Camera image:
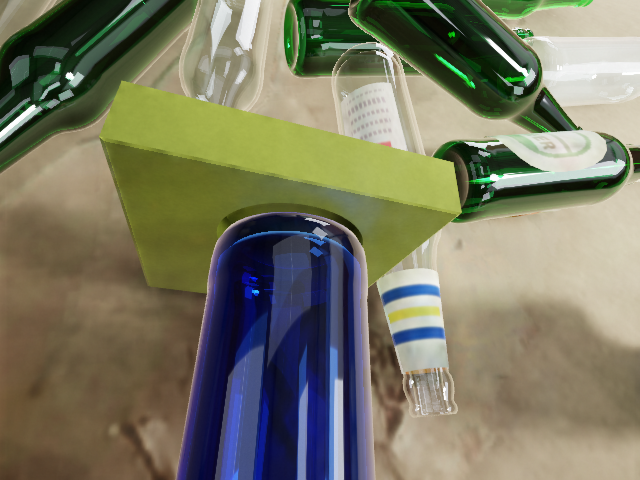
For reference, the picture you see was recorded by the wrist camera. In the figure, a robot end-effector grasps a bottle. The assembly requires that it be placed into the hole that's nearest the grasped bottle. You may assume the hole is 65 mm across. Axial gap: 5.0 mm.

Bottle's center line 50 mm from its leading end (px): (284, 366)

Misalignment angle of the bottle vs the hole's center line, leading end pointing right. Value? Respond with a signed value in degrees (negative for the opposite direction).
-1
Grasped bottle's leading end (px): (291, 244)
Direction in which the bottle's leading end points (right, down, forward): [0.02, -0.88, 0.47]
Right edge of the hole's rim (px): (361, 248)

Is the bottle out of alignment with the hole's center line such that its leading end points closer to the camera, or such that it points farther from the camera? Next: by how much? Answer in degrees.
Farther, 1 degree
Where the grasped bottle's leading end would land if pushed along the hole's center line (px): (292, 233)
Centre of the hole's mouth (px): (290, 242)
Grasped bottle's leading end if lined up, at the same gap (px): (289, 252)

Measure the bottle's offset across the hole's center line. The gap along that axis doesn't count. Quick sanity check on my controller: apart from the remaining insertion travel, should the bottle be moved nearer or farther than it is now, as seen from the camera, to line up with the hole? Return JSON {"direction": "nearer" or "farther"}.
{"direction": "farther"}

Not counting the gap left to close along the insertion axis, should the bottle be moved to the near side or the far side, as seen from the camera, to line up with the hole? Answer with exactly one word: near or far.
far
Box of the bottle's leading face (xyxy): [224, 208, 357, 270]
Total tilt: 1 degree
